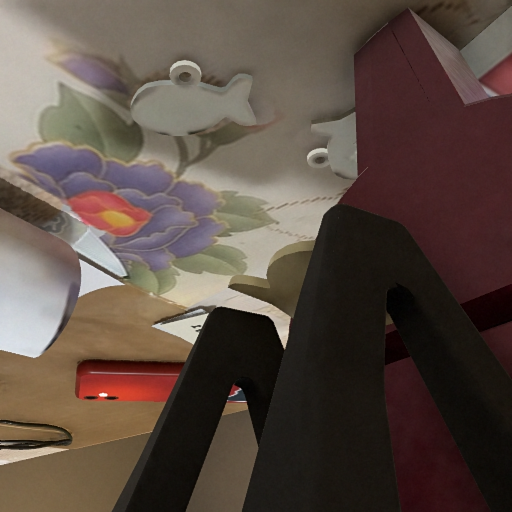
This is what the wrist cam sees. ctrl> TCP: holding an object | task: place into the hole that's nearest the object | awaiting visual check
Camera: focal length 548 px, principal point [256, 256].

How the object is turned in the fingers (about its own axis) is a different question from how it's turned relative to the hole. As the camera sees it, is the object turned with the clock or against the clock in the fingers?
with
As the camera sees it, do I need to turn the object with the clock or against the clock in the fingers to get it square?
against
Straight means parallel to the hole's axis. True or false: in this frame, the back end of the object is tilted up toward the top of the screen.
True
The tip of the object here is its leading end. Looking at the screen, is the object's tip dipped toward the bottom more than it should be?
Yes
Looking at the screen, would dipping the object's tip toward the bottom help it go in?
No
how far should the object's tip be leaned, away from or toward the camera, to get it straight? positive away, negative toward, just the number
+13°
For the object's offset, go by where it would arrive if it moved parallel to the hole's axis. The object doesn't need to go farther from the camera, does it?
No, it doesn't.
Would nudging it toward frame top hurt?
No
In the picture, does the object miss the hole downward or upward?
It misses downward in the picture.
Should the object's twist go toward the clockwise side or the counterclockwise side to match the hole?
counterclockwise
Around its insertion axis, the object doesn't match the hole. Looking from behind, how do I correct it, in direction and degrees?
Counter-clockwise by 14°
